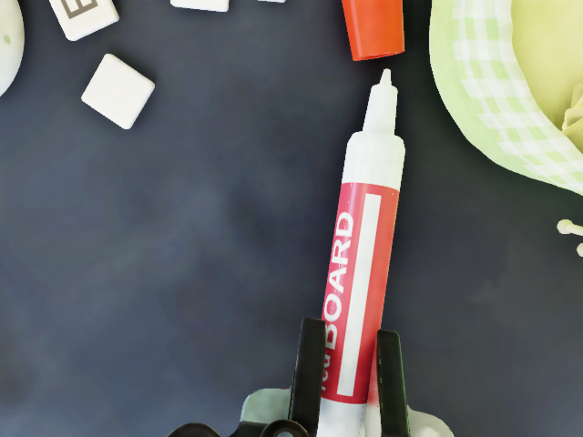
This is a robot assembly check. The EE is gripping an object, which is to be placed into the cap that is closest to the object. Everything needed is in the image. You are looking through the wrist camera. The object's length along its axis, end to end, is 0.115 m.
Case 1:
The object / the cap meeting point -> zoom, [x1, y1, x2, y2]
[320, 30, 480, 190]
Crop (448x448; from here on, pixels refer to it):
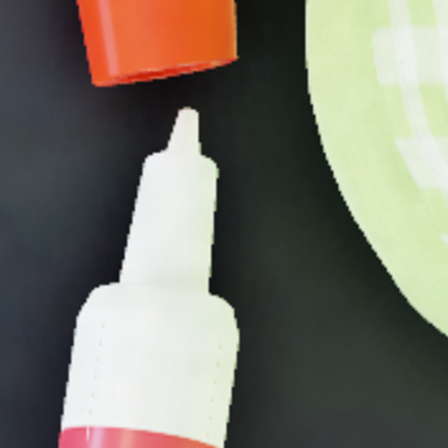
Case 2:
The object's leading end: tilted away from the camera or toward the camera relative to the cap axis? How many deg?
19° away
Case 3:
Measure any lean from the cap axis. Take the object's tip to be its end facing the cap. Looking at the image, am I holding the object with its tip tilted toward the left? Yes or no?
No
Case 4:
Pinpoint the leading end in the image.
(188, 110)
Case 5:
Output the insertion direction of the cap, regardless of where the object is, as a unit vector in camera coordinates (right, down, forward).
[-0.16, -0.97, -0.21]
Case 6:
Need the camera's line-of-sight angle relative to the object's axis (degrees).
69
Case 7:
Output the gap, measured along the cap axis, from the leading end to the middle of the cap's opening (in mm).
4.6
